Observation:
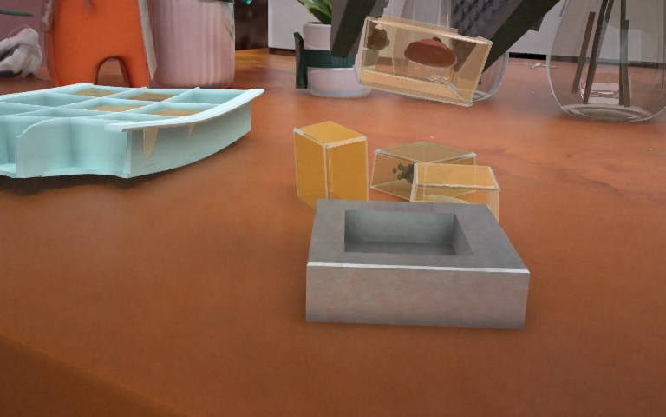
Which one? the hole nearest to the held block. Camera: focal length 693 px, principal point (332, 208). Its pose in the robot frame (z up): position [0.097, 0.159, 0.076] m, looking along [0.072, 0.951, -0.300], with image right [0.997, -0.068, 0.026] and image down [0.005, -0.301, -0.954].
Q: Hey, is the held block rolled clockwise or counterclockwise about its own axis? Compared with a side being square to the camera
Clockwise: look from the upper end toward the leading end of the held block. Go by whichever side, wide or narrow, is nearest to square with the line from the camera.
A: Counterclockwise

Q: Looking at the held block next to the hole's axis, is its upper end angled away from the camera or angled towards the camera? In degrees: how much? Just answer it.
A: 0°

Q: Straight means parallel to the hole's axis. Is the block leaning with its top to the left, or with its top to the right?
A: Top to the right

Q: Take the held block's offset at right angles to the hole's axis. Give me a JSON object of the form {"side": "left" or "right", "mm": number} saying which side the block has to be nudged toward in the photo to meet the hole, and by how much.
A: {"side": "right", "mm": 1.3}

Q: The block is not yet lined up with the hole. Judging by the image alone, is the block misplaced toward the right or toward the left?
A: Toward the left

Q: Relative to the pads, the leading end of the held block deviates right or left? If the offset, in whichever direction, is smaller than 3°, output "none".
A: none

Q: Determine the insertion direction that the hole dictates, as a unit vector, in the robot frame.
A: [0.00, 0.00, -1.00]

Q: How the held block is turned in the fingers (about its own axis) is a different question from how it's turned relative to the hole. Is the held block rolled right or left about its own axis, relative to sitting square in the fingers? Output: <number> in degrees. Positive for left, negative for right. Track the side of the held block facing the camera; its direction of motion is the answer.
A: 9

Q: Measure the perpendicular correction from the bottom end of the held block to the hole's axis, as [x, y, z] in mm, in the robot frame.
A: [0.6, -3.7, 0.0]

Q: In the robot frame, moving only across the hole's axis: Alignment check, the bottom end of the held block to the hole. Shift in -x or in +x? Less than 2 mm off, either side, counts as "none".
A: none

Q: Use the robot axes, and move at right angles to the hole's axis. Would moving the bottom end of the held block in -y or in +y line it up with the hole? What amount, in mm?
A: -y, 3.7 mm

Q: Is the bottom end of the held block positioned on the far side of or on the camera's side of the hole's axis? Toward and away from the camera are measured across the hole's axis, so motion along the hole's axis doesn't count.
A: Far side

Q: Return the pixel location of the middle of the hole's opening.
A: (404, 230)

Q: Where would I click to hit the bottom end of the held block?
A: (407, 87)

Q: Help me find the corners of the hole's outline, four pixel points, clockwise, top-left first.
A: (345, 209), (454, 213), (474, 256), (343, 251)

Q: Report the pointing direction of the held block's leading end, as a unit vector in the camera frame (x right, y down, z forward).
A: [-0.19, 0.93, 0.31]

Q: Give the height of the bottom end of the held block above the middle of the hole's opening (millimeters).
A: 37.5 mm

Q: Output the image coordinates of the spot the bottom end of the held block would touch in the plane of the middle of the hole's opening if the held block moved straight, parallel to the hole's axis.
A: (399, 226)
